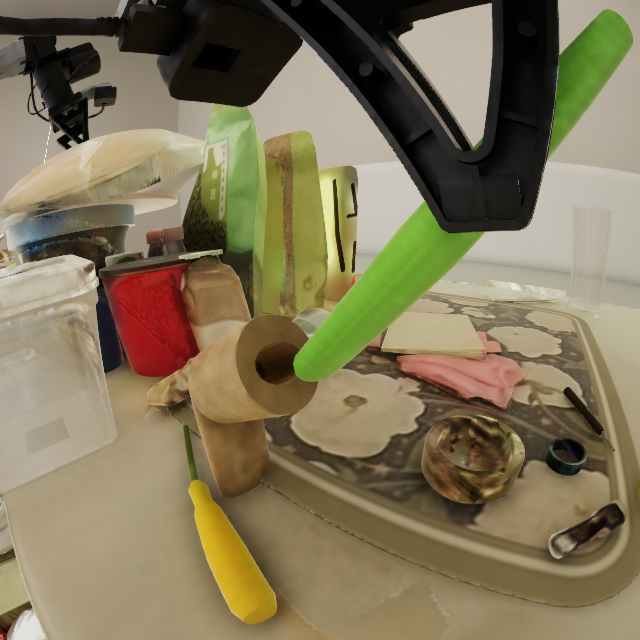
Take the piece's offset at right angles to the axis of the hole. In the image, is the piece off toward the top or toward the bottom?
Bottom
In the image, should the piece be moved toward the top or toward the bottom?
Top
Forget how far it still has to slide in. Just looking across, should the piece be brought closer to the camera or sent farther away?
closer
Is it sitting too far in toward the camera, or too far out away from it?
Too far out away from it
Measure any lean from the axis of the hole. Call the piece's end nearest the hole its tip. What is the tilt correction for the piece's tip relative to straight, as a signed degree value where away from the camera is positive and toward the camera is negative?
-5°
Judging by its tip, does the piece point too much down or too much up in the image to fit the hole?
down
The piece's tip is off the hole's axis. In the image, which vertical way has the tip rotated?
Down
